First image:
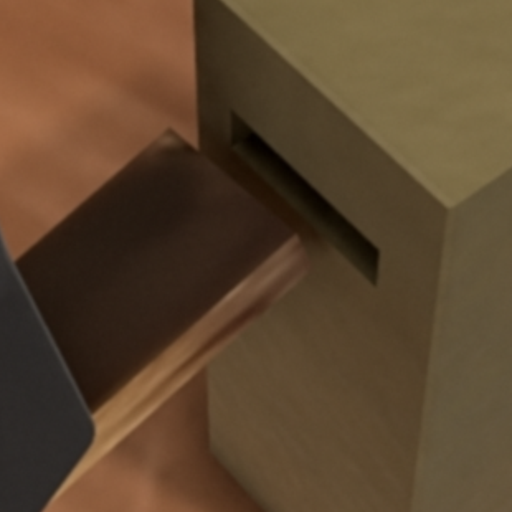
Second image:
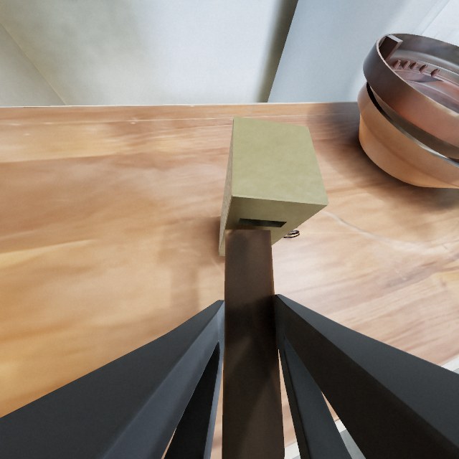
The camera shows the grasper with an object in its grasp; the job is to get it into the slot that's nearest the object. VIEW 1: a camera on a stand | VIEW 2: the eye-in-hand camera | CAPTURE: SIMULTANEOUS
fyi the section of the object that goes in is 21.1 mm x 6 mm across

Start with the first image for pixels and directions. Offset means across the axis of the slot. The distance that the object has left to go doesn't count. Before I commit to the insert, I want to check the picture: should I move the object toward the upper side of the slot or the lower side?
Move it toward the lower side in the picture.
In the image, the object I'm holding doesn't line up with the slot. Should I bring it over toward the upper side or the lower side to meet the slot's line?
lower
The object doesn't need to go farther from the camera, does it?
No, it doesn't.
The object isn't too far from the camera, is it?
Yes, it is.
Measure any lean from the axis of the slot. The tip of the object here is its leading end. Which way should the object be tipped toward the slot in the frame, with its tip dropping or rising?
dropping
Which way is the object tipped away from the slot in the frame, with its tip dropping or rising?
rising
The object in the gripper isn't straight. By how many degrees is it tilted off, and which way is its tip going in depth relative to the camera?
8°, tip toward the camera
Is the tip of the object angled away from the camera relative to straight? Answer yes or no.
no
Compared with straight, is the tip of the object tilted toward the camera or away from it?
The tip is tilted 8° toward the camera.
